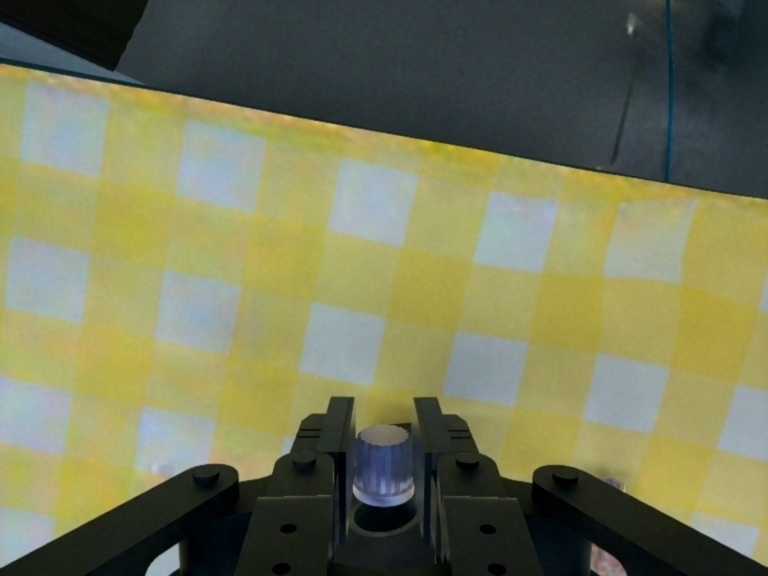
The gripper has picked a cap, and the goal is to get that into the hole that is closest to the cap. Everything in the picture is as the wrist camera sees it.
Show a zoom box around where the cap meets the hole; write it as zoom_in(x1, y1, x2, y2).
zoom_in(310, 390, 460, 540)
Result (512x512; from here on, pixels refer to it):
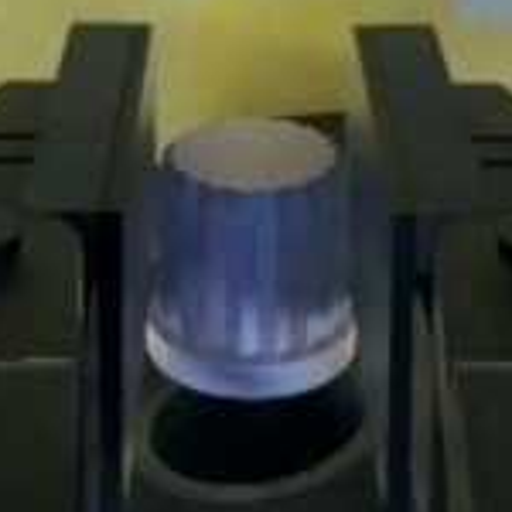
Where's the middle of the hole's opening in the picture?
(257, 417)
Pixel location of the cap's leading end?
(251, 339)
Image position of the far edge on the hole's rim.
(248, 359)
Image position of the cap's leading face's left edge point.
(147, 343)
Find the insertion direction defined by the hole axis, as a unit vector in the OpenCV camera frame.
[0.15, 0.97, 0.18]
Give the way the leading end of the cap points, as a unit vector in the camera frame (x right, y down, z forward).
[-0.01, 0.98, 0.18]
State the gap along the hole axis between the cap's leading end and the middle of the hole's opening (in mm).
6.7
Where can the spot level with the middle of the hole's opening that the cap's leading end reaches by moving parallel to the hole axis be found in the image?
(263, 413)
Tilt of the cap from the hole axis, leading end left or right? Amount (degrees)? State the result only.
8.9° left
